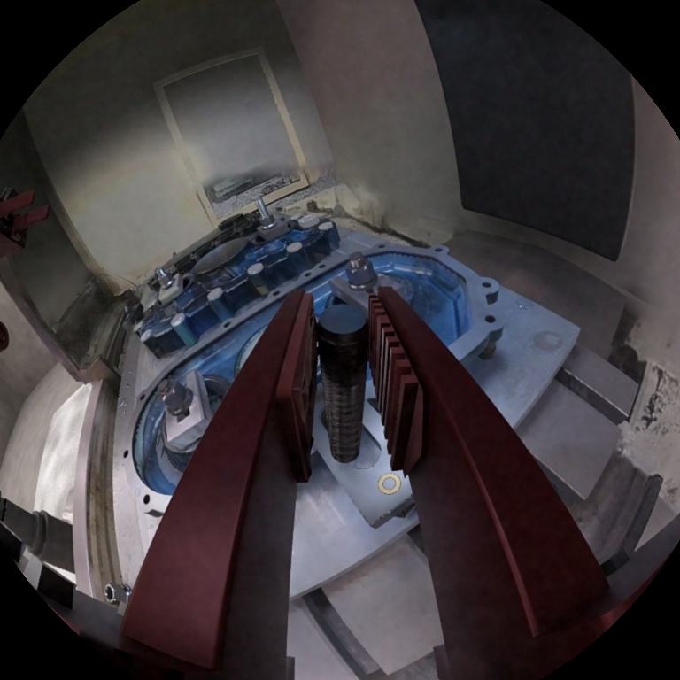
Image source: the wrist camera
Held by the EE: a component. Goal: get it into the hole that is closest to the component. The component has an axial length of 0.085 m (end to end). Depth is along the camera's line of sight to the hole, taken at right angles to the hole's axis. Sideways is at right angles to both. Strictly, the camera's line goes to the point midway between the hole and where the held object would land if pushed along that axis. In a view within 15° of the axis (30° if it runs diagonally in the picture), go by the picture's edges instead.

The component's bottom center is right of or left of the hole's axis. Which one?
left
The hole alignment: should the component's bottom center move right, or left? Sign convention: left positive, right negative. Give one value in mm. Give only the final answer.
-6.6
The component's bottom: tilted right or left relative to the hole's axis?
left
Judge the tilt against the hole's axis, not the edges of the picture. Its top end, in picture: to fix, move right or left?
left
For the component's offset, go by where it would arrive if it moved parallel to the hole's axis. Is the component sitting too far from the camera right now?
No
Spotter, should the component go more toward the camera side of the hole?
No
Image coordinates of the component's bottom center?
(345, 449)
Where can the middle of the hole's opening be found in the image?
(349, 433)
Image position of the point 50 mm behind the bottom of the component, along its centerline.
(344, 394)
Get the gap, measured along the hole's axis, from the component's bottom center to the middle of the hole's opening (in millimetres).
7.6 mm
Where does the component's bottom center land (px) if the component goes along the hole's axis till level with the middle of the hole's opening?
(348, 455)
